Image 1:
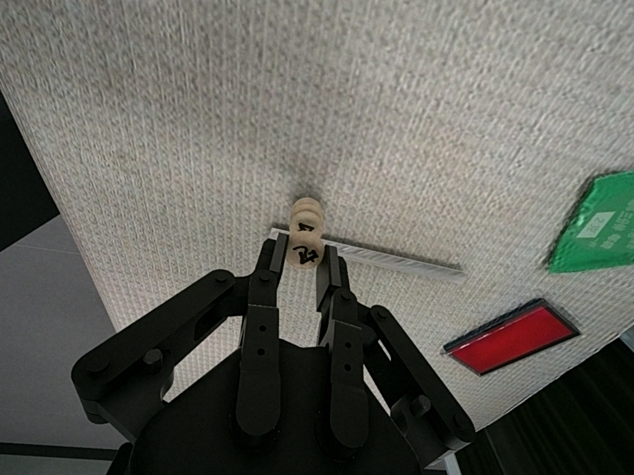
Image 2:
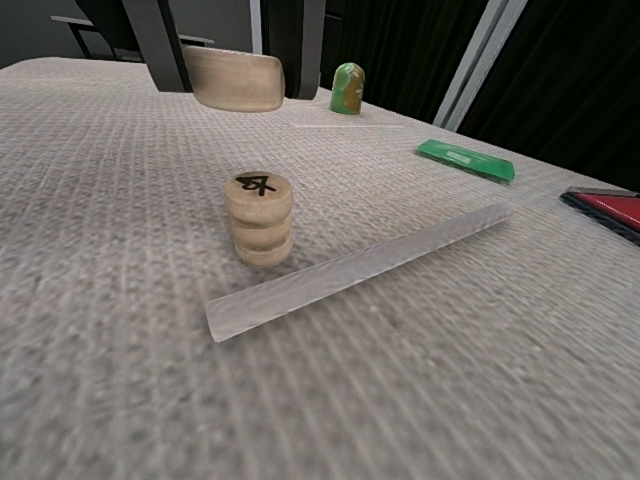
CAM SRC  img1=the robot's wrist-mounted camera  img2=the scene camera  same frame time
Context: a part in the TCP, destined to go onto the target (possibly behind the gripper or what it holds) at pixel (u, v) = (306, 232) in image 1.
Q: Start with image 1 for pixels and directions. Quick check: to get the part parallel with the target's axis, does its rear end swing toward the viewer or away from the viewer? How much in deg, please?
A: Away, 1.0 degrees
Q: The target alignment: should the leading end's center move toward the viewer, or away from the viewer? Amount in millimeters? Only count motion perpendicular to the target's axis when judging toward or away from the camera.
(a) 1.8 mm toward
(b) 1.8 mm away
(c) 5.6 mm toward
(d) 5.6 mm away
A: d
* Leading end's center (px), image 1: x=304, y=245
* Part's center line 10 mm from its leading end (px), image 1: x=303, y=254
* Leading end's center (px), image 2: x=241, y=104
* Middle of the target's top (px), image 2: x=258, y=184
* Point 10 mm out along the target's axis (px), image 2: x=255, y=156
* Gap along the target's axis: 22.9 mm
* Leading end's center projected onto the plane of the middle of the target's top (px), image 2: x=251, y=177
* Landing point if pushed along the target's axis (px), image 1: x=306, y=225
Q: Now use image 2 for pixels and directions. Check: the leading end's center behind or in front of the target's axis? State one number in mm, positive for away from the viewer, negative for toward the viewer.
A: 5.2
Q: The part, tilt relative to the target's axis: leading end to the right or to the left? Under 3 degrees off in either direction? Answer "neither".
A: neither
